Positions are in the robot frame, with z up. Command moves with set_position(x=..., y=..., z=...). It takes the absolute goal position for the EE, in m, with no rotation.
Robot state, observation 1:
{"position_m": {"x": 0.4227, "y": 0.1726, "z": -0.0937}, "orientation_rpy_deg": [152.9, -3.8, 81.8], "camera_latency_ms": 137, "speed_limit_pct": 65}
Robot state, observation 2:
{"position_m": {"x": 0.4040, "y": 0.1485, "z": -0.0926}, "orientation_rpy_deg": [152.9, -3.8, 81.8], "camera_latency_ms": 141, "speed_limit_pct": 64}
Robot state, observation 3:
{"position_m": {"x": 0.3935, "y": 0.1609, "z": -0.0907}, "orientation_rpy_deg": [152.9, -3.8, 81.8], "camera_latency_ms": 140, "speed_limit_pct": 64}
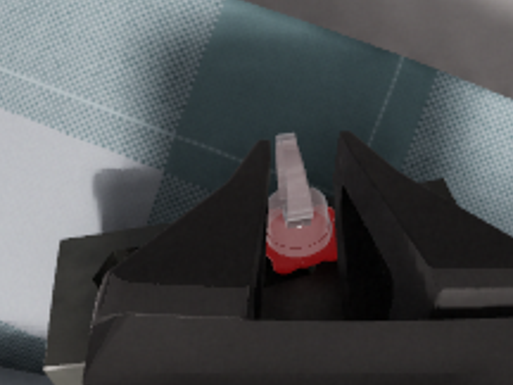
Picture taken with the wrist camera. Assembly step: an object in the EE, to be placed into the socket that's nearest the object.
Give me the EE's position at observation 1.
{"x": 0.4227, "y": 0.1726, "z": -0.0937}
